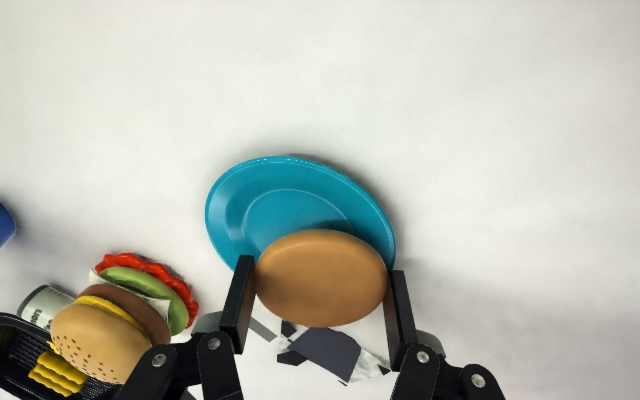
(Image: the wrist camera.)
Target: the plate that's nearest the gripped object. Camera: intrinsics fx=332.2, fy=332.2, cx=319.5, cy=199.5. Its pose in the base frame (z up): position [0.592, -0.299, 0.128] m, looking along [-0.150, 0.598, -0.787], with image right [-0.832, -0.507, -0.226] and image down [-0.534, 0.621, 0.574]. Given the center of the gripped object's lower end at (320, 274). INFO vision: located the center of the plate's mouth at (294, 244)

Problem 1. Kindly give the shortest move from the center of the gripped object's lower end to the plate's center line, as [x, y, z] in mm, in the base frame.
[18.9, -1.5, 0.0]
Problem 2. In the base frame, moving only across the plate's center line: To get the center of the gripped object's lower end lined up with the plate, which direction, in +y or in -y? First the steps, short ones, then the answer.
Move right ≈ -17.7 mm, along [-0.96, -0.28, 0.00]
Move away from the camera ≈ -6.8 mm, along [-0.28, 0.96, 0.00]
y: -17.7 × -0.28 + -6.8 × 0.96 = -1.6 mm
Answer: -y
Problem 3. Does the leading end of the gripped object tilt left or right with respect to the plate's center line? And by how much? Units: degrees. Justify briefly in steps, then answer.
Leading end at (320, 274)
10 mm back along its center line: (320, 290)
If it were straight, that would be at (316, 290)
The difference has a component of 4.1 px right
At about 2.07 px/mm, that's 4.1 / 2.07 = 2.0 mm
Its rear end leans asin(2.0 / 10) = 12° that way, so its leading end points left
Answer: left, 12 deg
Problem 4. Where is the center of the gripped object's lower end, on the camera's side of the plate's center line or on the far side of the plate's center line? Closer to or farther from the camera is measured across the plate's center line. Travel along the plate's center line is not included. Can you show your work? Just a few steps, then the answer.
Leading end at (320, 274), plate at (294, 244)
Gap along the axis ≈ 7.2 mm
Pushed straight in, it lands at (323, 264)
Its miss has a component of 8.9 px away from the camera
Scale that way ≈ 1.32 px/mm
Offset = 8.9 / 1.32 = 6.7 mm
Answer: far side
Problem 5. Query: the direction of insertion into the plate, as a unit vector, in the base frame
[0.00, 0.00, -1.00]
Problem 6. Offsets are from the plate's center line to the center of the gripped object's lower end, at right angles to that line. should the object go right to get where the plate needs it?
no
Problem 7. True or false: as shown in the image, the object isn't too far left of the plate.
True
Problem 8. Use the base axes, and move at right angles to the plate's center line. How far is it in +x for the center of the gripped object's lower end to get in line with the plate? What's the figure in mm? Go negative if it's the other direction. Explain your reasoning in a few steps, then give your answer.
Move right ≈ -17.7 mm, along [-0.96, -0.28, 0.00]
Move away from the camera ≈ -6.8 mm, along [-0.28, 0.96, 0.00]
x: -17.7 × -0.96 + -6.8 × -0.28 = 18.9 mm
Answer: +18.9
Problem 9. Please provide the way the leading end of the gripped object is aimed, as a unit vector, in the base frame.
[0.18, 0.11, -0.98]
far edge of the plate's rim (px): (279, 295)
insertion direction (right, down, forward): [0.23, -0.57, 0.79]
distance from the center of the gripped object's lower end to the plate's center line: 19.0 mm
